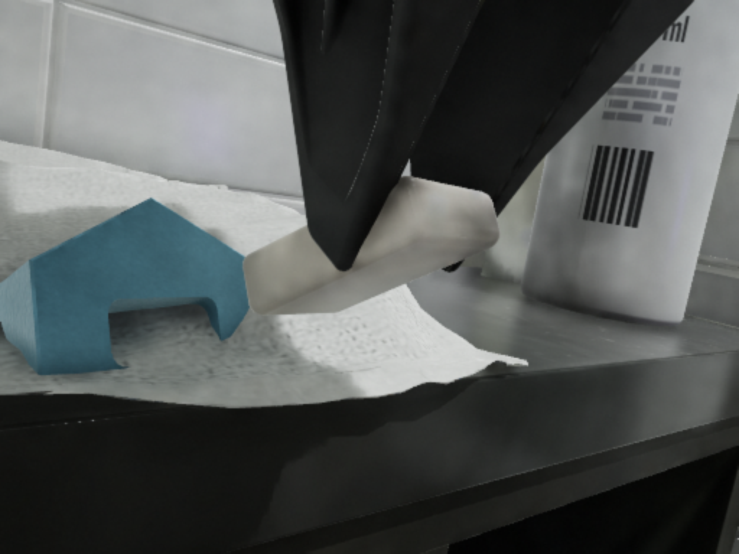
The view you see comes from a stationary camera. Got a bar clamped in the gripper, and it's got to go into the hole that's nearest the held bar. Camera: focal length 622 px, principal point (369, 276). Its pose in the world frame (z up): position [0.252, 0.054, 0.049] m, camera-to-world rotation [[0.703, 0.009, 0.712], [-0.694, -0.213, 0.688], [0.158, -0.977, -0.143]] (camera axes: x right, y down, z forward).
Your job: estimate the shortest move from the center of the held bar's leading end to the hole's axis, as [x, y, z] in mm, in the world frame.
[-13.4, -1.4, -2.8]
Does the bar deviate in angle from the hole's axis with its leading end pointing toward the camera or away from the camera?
Toward
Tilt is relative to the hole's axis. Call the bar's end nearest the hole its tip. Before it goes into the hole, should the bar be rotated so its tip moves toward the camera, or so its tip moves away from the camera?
It should be rotated so its tip moves away from the camera.
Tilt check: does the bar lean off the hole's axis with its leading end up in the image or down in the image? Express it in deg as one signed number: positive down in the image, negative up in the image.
2
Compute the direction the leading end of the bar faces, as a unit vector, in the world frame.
[-0.01, 0.87, -0.49]
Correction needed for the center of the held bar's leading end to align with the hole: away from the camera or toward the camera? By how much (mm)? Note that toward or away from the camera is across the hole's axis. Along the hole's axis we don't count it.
13.8 mm toward
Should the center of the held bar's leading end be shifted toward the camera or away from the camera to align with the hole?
Toward
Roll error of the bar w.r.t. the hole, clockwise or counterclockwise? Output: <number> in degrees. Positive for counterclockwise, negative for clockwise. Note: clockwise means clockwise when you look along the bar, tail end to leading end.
-1
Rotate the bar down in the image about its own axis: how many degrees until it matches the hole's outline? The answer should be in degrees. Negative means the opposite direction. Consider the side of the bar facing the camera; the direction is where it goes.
1
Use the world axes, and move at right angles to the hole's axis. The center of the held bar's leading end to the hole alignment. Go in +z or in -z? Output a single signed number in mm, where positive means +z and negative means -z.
-2.8
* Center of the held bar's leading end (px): (288, 286)
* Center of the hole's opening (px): (168, 329)
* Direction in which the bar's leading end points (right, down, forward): [-0.69, 0.29, 0.66]
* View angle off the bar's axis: 42°
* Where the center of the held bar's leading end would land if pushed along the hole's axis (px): (216, 314)
